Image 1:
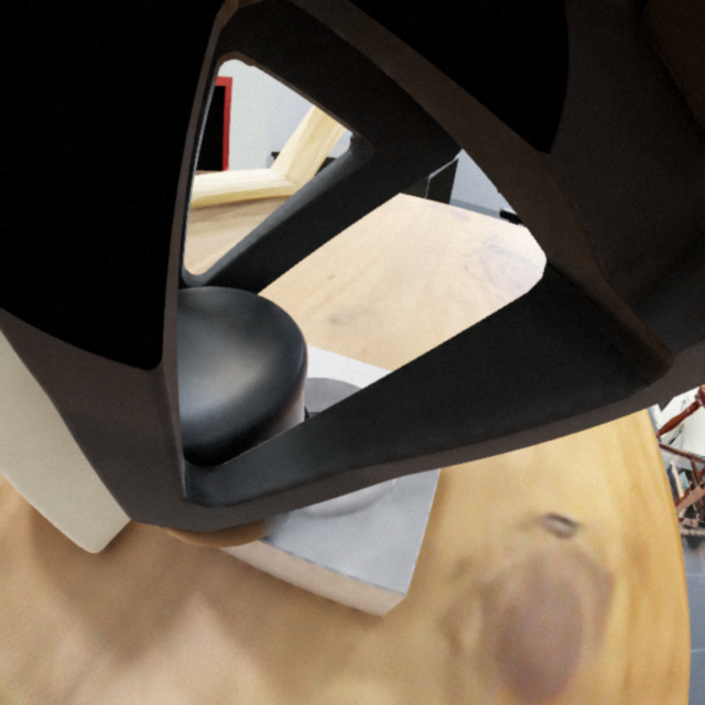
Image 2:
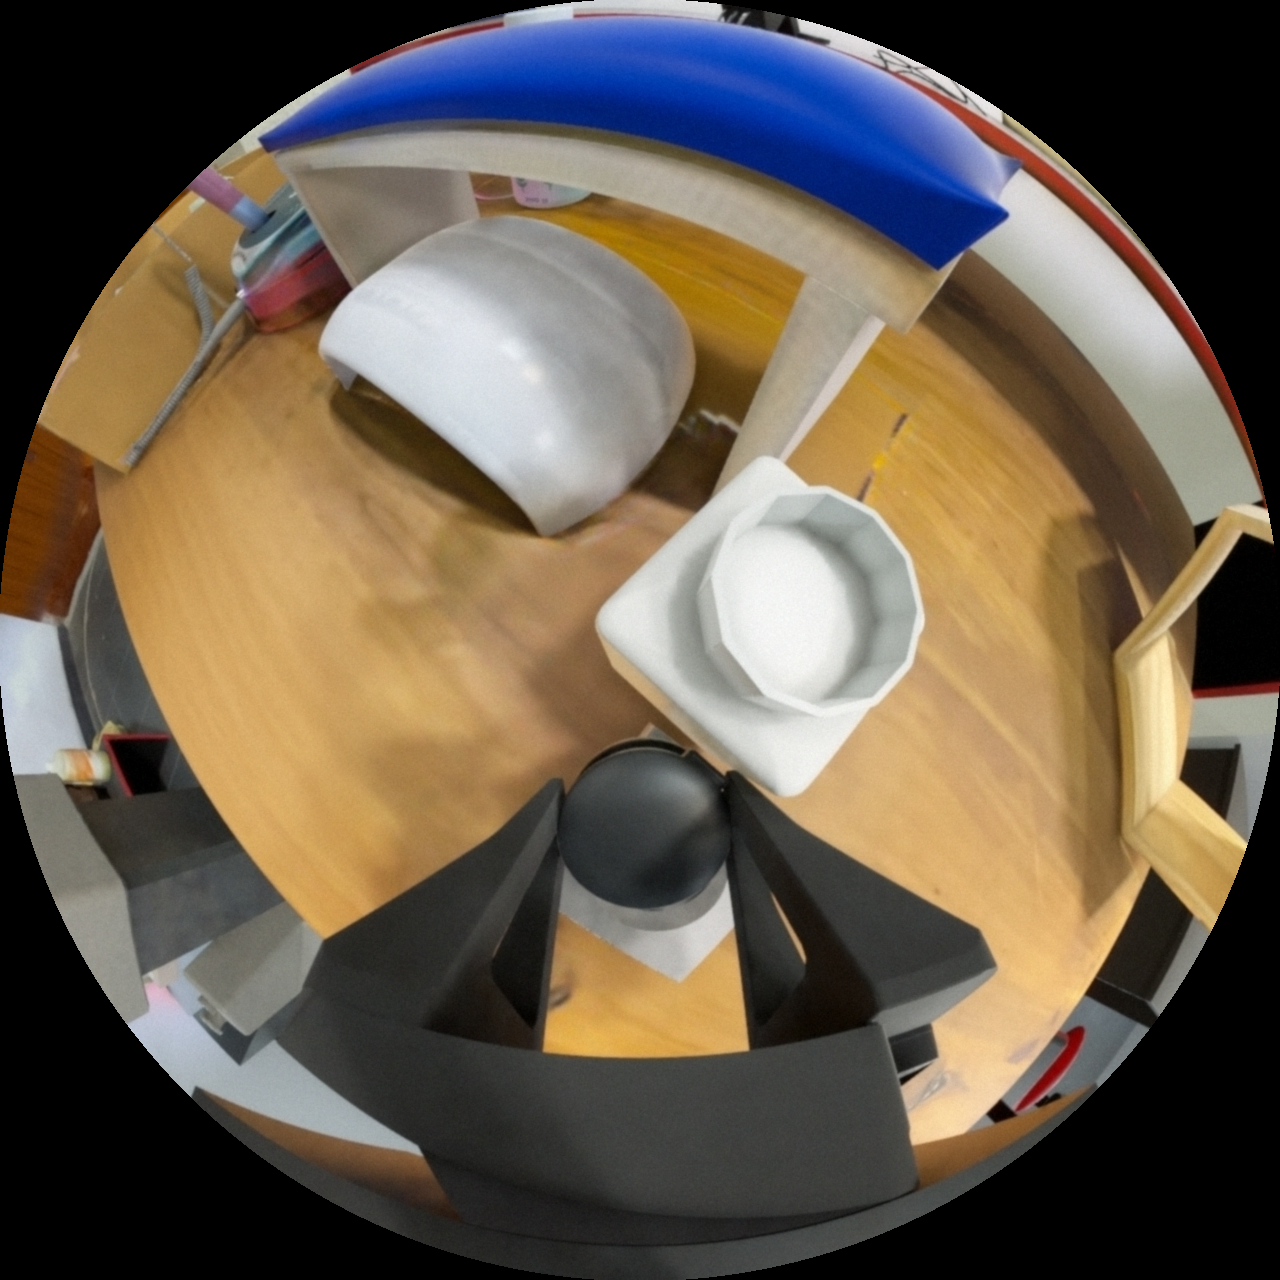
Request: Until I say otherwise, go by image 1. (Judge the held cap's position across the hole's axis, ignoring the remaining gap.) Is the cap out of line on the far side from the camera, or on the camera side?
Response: On the camera side, 7 mm.
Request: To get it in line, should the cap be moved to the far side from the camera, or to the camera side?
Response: To the far side from the camera, 7 mm.
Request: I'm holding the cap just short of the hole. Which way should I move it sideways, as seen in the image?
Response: Right.
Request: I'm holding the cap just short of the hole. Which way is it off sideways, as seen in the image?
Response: Left.
